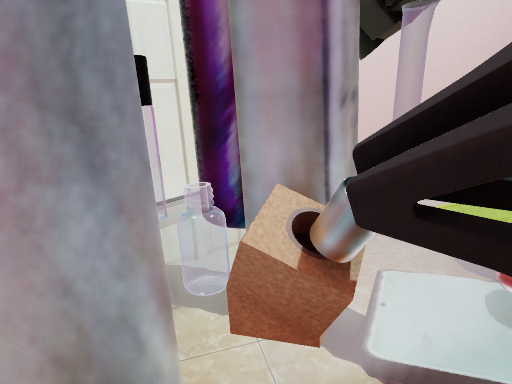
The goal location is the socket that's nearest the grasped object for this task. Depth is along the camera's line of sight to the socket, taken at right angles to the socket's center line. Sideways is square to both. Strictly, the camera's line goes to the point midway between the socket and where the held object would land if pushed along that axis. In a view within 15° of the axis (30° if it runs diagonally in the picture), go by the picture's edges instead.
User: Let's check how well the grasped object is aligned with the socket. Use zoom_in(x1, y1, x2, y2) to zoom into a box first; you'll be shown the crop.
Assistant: zoom_in(250, 180, 390, 320)
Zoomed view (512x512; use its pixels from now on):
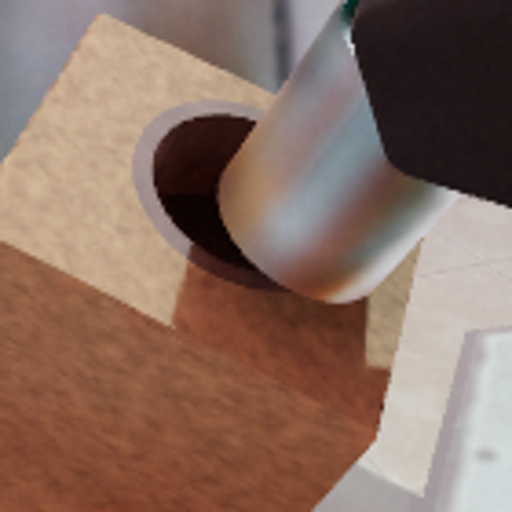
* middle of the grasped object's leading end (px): (301,224)
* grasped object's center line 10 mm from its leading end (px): (358,152)
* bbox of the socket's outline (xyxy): [152, 114, 340, 272]
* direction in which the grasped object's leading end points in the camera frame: [-0.33, 0.70, 0.63]
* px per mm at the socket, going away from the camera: 7.5
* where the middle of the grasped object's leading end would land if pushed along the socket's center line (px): (288,244)
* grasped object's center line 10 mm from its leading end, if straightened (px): (346,154)
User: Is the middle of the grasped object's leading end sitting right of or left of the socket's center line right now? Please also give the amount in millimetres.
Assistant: right, 6 mm
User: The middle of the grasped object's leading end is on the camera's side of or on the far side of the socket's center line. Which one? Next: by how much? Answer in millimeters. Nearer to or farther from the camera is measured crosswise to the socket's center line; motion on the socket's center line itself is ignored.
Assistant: camera's side, 3 mm
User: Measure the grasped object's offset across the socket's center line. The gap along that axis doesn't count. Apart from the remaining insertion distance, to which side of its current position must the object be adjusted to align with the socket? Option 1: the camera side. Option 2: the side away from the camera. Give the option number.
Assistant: 2
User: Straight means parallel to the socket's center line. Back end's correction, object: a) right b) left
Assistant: b
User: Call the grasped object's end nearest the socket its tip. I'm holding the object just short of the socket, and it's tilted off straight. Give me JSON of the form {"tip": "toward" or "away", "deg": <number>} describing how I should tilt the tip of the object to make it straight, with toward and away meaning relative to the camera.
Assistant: {"tip": "away", "deg": 6}
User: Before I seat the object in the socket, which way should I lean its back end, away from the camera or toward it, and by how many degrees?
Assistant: Toward the camera, by 6 degrees.
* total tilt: 8°
